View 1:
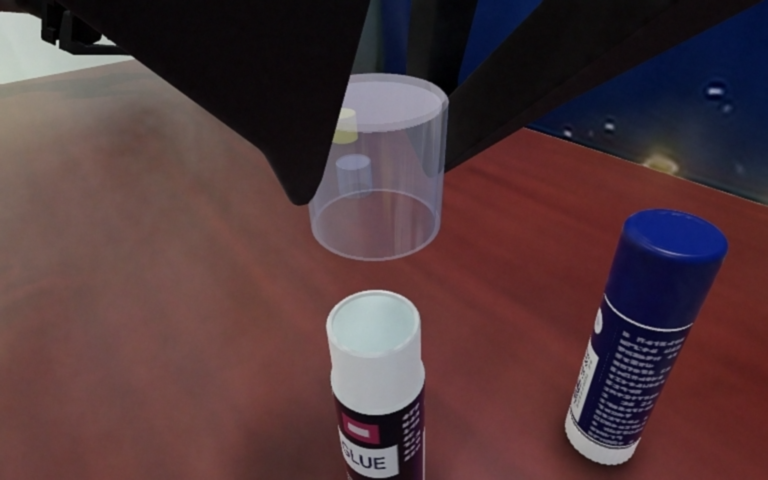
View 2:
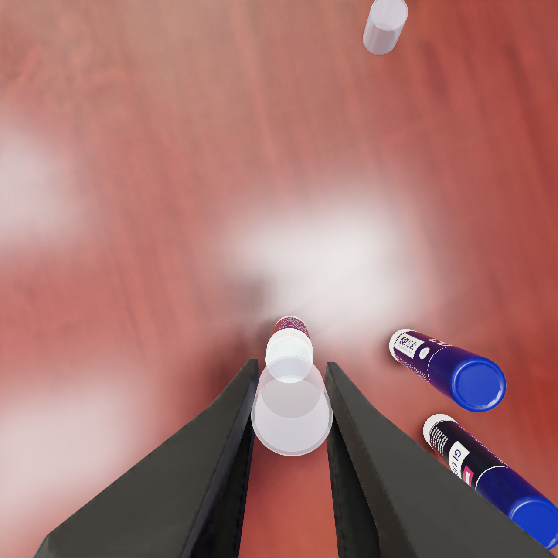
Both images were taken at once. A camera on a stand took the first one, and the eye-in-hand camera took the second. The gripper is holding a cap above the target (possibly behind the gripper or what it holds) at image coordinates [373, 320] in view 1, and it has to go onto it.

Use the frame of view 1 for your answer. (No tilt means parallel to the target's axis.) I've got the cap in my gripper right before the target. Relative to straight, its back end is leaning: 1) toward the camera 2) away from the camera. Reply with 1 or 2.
1
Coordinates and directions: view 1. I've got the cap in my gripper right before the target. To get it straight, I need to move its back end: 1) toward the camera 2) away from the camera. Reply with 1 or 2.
2
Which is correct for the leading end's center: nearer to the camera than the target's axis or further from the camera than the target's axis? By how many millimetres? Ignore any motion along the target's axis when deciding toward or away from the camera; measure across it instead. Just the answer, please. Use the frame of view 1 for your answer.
3.4 mm nearer
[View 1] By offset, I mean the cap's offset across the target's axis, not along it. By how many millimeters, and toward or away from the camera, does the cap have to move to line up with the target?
3.4 mm away from the camera.
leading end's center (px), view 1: (375, 221)
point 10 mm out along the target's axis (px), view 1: (370, 288)
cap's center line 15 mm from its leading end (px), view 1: (373, 150)
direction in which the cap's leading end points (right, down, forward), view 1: [0.02, 0.80, 0.59]
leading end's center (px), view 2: (290, 388)
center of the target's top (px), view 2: (289, 359)
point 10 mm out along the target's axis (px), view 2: (289, 364)
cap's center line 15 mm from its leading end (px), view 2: (291, 404)
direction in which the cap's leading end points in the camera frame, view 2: [0.02, -0.02, 1.00]
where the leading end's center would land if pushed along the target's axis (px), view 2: (291, 368)
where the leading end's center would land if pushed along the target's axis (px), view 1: (383, 329)
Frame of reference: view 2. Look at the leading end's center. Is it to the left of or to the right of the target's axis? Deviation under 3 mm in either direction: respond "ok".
ok
